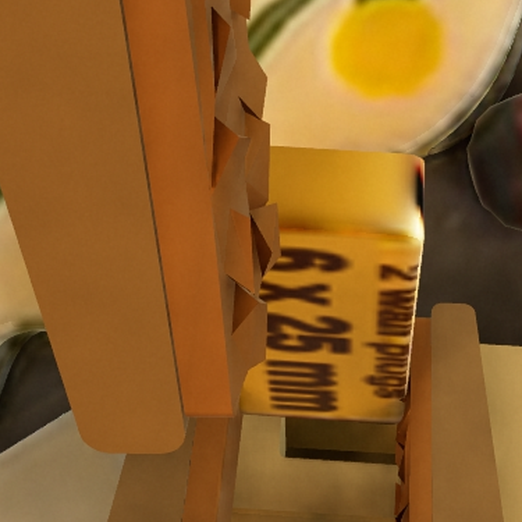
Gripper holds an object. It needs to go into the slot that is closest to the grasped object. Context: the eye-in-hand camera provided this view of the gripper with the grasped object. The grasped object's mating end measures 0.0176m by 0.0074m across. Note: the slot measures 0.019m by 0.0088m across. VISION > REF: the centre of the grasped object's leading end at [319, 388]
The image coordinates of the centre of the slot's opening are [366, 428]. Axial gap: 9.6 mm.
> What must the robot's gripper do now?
Swing the object's rear end 15.3° away from the camera, pivoting on its leading end. Move the object 5 mm right and 2 mm away from the camera. Then guide it straight in.
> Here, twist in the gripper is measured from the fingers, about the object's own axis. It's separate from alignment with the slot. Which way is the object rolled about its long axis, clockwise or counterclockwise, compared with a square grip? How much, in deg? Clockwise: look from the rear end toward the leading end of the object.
1.2° clockwise
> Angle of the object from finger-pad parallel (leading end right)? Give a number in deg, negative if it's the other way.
-0.5
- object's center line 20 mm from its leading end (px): [318, 308]
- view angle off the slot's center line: 34.6°
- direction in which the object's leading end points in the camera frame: [-0.02, 0.51, 0.86]
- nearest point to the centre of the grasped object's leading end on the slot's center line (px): [368, 374]
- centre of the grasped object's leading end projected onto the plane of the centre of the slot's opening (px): [319, 442]
